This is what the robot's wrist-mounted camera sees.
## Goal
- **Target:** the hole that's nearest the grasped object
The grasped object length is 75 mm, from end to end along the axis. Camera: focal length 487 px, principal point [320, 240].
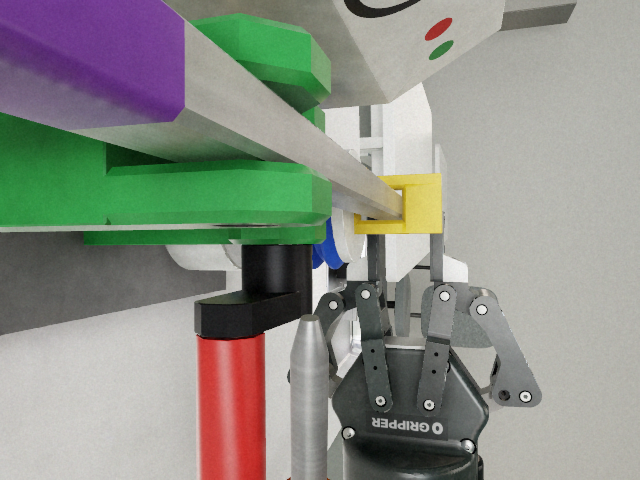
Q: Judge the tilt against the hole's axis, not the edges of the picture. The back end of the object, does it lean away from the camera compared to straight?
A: Yes

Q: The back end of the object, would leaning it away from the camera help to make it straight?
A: No
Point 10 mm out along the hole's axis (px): [245, 292]
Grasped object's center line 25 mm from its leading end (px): [309, 460]
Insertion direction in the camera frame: [0.00, -1.00, 0.01]

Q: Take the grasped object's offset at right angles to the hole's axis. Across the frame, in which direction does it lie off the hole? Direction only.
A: right

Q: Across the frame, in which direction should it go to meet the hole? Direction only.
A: left
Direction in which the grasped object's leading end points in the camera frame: [0.01, -0.97, -0.25]
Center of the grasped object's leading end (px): [309, 317]
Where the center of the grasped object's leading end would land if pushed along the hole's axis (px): [309, 225]
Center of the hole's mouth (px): [245, 225]
